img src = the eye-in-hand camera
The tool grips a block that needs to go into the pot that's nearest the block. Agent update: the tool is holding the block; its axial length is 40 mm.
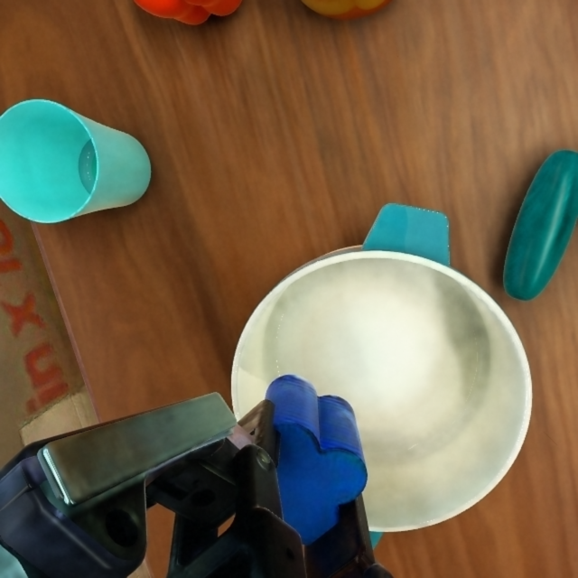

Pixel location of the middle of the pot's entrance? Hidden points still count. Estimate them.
x=374, y=399
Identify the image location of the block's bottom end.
x=299, y=425
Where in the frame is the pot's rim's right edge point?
x=524, y=417
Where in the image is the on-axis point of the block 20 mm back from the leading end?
x=299, y=452
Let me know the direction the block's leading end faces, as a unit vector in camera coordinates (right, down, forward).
[0.03, -0.21, 0.98]
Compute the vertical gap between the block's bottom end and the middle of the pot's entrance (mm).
19 mm
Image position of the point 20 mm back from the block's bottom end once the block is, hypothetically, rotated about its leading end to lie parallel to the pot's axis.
x=292, y=451
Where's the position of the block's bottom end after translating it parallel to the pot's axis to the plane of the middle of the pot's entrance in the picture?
x=304, y=405
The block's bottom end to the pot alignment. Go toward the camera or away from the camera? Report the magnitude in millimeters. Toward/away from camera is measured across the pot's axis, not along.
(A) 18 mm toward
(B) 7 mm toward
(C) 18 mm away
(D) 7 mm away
B
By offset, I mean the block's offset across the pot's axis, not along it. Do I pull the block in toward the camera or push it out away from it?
Pull it in toward the camera, 7 mm.
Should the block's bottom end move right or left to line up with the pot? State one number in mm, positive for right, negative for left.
29
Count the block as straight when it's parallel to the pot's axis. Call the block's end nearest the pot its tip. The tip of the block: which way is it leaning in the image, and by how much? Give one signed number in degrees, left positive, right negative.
6°
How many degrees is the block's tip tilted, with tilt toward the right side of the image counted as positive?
-6°
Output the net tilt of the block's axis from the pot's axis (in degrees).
6°
